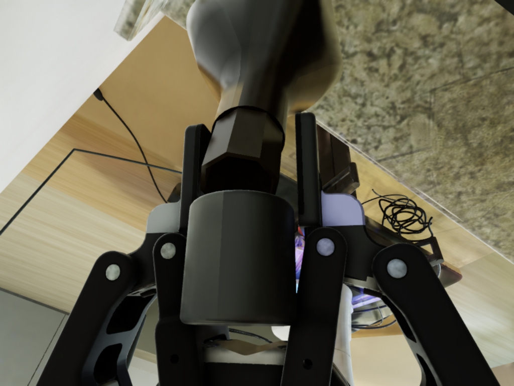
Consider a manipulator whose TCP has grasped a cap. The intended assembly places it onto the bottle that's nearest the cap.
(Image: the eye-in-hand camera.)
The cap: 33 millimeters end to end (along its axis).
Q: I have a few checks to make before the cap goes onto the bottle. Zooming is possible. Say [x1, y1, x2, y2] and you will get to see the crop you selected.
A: [110, 90, 360, 340]
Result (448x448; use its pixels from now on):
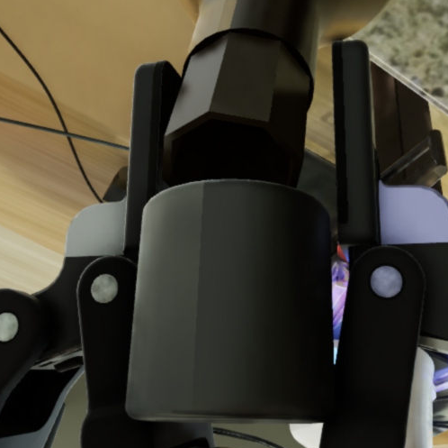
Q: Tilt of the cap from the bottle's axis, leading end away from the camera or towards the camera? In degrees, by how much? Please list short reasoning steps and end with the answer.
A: If it were straight, the cap would be seen about 46° from end-on
It's seen about 70° from end-on
Its back end leans 70 - 46 = 24° away from the camera, so its leading end points towards the camera
Final answer: 24° towards
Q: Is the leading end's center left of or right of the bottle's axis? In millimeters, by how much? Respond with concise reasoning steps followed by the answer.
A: Leading end at (237, 210), bottle at (230, 169)
Gap along the axis ≈ 7.6 mm
Pushed straight on, it lands at (242, 180)
Its miss has a component of 14.0 px right
Scale that way ≈ 5.72 px/mm
Offset = 14.0 / 5.72 = 2.4 mm
Final answer: 2.4 mm right
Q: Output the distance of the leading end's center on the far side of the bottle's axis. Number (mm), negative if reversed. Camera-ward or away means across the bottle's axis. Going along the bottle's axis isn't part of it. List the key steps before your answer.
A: Leading end at (237, 210), bottle at (230, 169)
Gap along the axis ≈ 7.6 mm
Pushed straight on, it lands at (242, 180)
Its miss has a component of 7.8 px away from the camera
Scale that way ≈ 4.2 px/mm
Offset = 7.8 / 4.2 = 1.9 mm
Final answer: 1.9
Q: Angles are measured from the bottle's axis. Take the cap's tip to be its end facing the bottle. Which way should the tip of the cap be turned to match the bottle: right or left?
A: Right
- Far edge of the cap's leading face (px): (225, 237)
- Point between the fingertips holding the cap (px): (257, 69)
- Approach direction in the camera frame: [0.10, -0.68, 0.73]
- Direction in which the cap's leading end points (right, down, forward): [0.01, -0.93, 0.37]
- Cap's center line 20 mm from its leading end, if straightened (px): (219, 309)
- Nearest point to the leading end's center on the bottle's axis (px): (224, 200)
